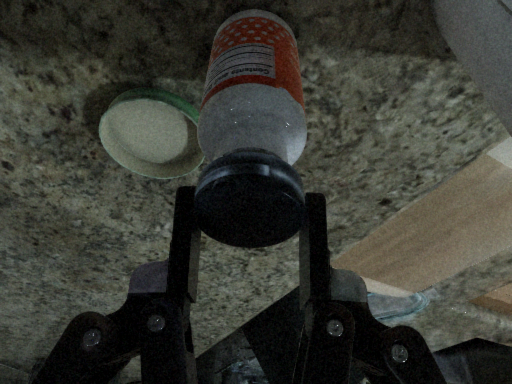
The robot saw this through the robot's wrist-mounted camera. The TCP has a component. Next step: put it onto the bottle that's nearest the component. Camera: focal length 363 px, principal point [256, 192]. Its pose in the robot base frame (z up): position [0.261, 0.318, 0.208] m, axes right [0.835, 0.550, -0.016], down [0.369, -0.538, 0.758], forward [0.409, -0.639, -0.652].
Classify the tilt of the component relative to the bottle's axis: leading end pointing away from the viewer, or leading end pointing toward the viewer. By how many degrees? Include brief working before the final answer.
Leading end at [250, 189]
10 mm back along its center line: [249, 211]
If it were straight, that would be at [249, 210]
The difference has a component of 0.2 px away from the viewer
At about 1.7 px/mm, that's 0.2 / 1.7 = 0.1 mm
Its back end leans asin(0.1 / 10) = 1° that way, so its leading end points toward the viewer
Answer: Toward, 1 degree

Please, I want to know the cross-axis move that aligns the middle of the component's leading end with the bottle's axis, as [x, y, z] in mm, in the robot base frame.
[3.4, -5.6, 0.0]

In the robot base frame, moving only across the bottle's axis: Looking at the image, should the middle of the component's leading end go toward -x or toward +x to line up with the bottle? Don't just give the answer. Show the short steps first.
Move to the right ≈ 0.0 mm, along [0.85, 0.52, 0.00]
Move away from the viewer ≈ 6.6 mm, along [0.52, -0.85, 0.00]
x: 0.0 × 0.85 + 6.6 × 0.52 = 3.4 mm
Answer: +x

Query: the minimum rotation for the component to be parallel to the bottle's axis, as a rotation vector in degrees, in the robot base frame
[-1, 0, 0]

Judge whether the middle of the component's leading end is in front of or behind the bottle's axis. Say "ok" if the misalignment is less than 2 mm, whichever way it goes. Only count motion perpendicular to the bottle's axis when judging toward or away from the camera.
In front

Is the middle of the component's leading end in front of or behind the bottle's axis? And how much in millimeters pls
In front, 6.6 mm

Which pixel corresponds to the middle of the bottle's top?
[250, 175]

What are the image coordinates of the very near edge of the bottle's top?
[251, 146]

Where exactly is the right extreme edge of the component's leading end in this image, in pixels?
[303, 192]

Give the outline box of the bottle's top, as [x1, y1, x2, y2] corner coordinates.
[212, 147, 288, 199]

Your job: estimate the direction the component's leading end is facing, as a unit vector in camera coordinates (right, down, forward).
[0.02, -0.77, 0.64]
